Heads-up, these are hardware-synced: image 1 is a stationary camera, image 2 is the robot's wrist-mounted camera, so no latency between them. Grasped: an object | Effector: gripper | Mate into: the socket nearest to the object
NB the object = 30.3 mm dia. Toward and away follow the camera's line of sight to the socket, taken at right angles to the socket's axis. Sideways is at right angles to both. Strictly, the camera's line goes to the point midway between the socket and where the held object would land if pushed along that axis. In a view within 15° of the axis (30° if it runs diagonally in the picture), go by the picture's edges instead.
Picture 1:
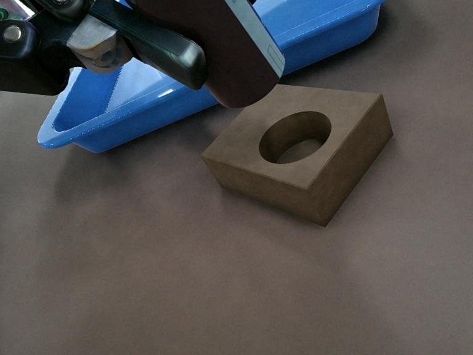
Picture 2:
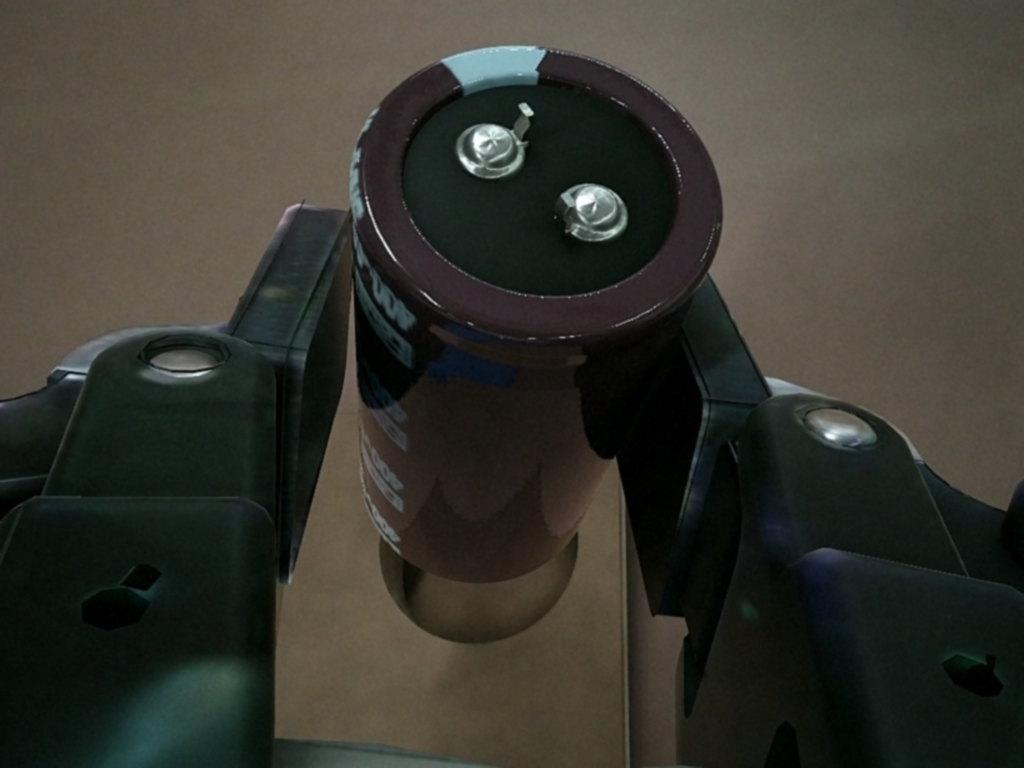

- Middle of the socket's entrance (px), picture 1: (293, 136)
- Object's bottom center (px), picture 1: (250, 77)
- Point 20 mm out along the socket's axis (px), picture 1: (277, 100)
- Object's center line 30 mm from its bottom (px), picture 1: (205, 19)
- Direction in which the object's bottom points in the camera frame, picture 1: [0.52, 0.46, 0.72]
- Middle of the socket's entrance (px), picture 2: (477, 541)
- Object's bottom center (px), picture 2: (476, 474)
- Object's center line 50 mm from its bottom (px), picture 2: (525, 252)
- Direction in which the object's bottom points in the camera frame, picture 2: [-0.12, 0.47, 0.87]
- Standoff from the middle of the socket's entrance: 35.9 mm
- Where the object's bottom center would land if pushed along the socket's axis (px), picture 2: (512, 549)
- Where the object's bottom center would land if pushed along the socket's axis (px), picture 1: (283, 144)
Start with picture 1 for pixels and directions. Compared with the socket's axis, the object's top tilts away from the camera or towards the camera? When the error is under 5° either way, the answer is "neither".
Towards
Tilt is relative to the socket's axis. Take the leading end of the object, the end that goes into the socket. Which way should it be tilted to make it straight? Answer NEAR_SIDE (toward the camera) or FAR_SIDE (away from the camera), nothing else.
NEAR_SIDE
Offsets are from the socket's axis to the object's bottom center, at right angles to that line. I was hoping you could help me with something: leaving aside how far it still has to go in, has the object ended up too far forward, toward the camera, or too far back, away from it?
forward
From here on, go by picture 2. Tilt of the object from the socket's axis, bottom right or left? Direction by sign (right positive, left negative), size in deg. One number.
-14
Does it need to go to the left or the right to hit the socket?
left
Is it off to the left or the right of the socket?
right
